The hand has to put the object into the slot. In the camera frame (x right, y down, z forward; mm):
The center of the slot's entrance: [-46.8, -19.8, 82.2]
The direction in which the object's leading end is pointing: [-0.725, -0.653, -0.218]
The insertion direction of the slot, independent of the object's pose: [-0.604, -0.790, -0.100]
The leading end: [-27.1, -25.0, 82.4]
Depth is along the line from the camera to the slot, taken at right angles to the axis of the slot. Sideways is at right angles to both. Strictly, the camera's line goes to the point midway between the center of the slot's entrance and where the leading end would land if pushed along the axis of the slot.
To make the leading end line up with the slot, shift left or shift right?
left

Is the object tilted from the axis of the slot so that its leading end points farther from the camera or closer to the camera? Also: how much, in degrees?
5 deg closer

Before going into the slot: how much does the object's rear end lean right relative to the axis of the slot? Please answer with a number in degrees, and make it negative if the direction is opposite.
11
